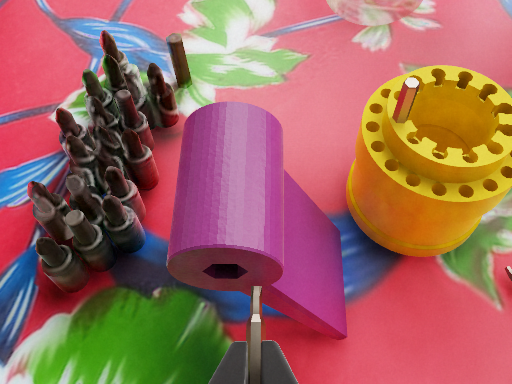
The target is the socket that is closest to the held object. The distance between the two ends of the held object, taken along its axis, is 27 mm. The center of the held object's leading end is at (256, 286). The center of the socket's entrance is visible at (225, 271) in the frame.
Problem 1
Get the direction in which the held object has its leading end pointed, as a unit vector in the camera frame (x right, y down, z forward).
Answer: [0.01, -0.87, 0.49]
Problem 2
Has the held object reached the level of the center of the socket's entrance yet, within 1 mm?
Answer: yes
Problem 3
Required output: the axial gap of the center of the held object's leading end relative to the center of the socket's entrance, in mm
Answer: 0.6 mm
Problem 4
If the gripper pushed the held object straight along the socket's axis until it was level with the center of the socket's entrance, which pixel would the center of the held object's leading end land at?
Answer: (256, 284)
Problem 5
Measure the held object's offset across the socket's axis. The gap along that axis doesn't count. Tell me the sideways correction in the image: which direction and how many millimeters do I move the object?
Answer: Left, 7.4 mm
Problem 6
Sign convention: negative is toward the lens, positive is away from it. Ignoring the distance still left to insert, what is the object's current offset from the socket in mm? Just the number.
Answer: 7.3
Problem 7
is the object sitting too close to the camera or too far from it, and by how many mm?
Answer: too far from the camera, 7.3 mm
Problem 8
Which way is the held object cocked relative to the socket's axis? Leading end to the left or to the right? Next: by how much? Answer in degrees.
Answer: left, 1°
